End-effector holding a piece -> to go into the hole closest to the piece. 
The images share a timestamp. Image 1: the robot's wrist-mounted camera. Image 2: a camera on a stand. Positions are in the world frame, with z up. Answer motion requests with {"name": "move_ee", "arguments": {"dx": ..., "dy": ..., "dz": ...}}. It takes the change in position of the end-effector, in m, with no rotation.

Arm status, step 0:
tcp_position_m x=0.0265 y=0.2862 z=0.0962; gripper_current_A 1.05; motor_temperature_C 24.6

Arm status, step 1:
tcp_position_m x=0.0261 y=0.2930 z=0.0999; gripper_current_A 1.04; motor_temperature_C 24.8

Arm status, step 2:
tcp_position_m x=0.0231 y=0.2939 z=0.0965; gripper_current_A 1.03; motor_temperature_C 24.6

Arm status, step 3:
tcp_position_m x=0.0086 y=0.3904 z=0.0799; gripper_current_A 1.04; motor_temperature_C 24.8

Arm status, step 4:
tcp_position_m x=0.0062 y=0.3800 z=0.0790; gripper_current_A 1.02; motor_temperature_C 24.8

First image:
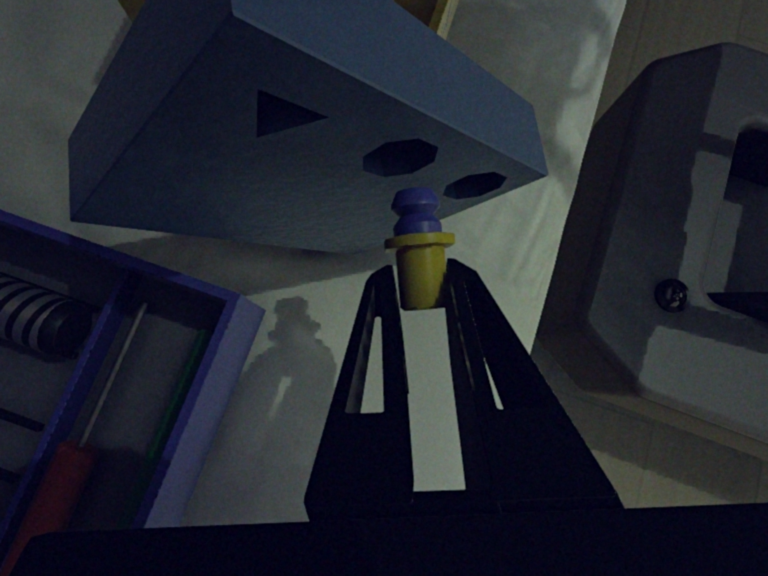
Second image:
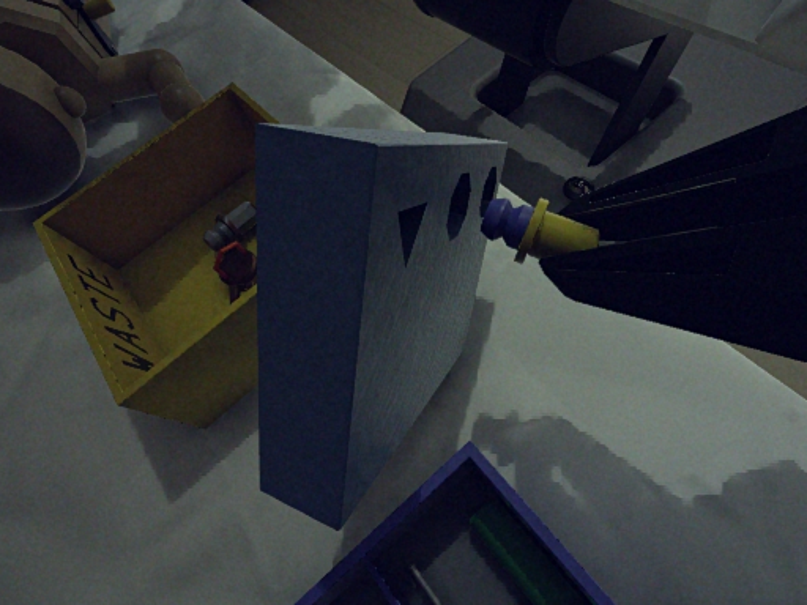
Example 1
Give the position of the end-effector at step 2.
x=0.0231 y=0.2939 z=0.0965
